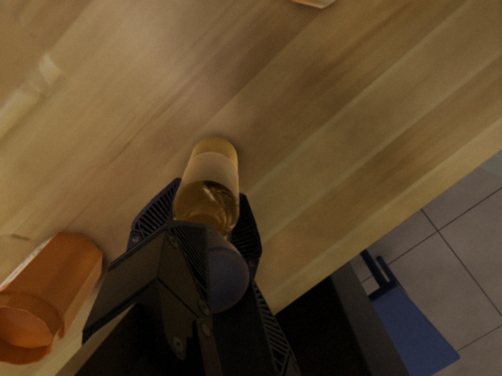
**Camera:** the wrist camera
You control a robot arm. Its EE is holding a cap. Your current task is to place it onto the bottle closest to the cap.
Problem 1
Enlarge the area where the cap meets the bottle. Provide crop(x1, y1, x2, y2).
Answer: crop(110, 160, 280, 330)
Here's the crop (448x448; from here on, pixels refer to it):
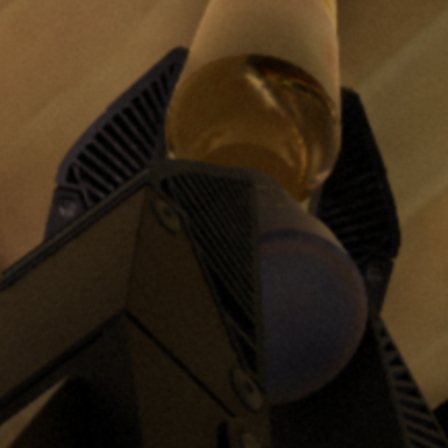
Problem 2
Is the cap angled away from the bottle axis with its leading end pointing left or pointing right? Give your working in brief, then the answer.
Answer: Leading end at [235, 224]
30 mm back along its center line: [260, 285]
If it were straight, that would be at [220, 309]
The difference has a component of 35.0 px right
At about 5.37 px/mm, that's 35.0 / 5.37 = 6.5 mm
Its rear end leans asin(6.5 / 30) = 13° that way, so its leading end points left
So: Left
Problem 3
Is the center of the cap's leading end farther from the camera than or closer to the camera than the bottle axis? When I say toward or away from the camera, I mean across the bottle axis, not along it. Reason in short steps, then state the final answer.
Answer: Leading end at [235, 224], bottle at [244, 191]
Gap along the axis ≈ 9.9 mm
Pushed straight on, it lands at [239, 200]
Its miss has a component of 10.0 px farther from the camera
Scale that way ≈ 3.83 px/mm
Offset = 10.0 / 3.83 = 2.6 mm
So: Farther
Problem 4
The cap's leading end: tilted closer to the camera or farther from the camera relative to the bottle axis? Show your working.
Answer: Leading end at [235, 224]
30 mm back along its center line: [260, 285]
If it were straight, that would be at [220, 309]
The difference has a component of 25.8 px closer to the camera
At about 4.44 px/mm, that's 25.8 / 4.44 = 5.8 mm
Its rear end leans asin(5.8 / 30) = 11° that way, so its leading end points farther from the camera
So: Farther
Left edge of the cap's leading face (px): [173, 219]
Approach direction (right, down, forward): [-0.04, -0.38, 0.92]
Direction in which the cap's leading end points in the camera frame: [-0.29, -0.23, 0.93]
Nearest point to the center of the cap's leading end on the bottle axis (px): [240, 214]
